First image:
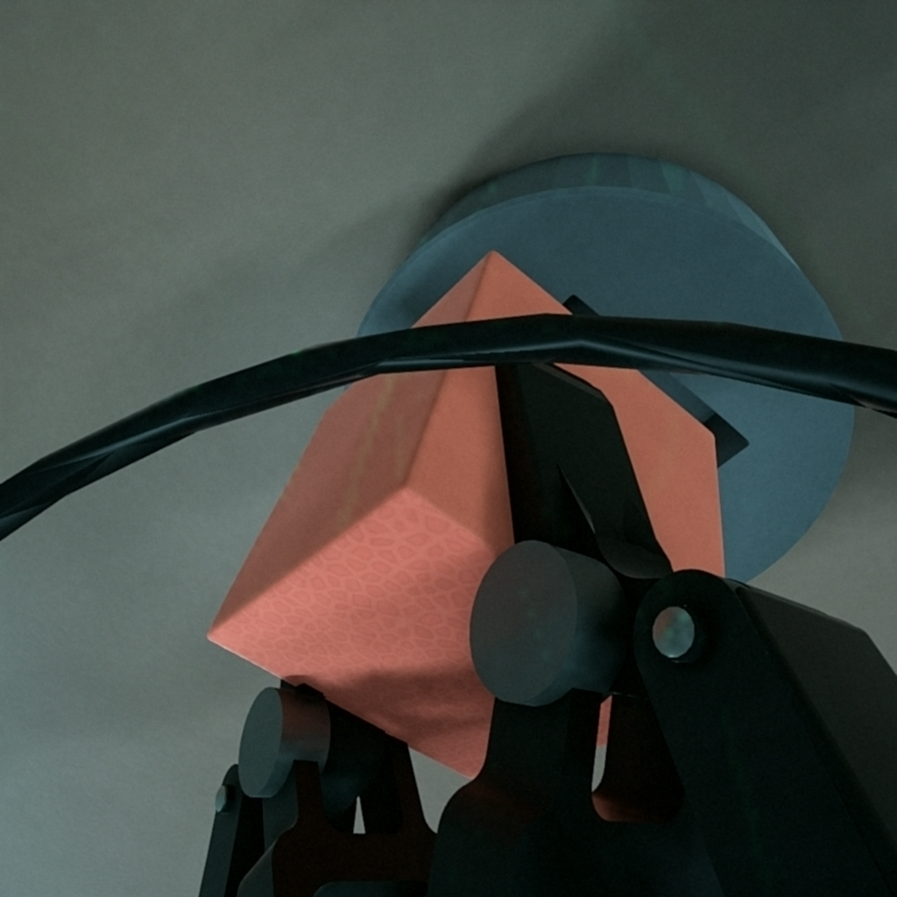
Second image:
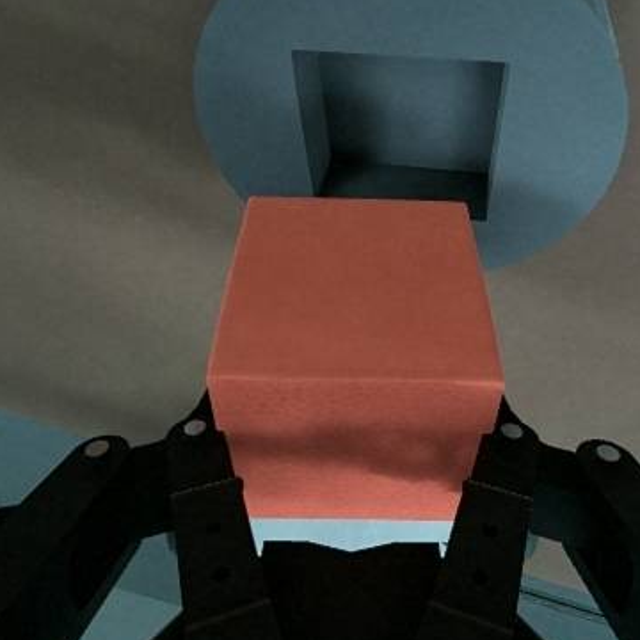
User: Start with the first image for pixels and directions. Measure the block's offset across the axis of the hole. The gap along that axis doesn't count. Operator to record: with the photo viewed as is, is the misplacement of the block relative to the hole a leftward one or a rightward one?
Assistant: Leftward
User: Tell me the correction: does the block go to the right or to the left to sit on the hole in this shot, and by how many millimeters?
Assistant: To the right, 18 millimeters
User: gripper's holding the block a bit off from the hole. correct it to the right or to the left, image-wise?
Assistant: to the right
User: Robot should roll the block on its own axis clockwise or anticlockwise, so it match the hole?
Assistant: anticlockwise
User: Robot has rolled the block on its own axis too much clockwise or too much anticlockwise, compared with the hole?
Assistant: clockwise
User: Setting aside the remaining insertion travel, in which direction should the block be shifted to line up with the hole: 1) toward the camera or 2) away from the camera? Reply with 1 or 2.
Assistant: 2
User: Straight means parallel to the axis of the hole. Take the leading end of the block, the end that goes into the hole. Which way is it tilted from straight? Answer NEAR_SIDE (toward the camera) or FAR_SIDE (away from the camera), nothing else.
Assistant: NEAR_SIDE
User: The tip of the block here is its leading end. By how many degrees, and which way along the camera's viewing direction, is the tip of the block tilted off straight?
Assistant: 12° toward the camera
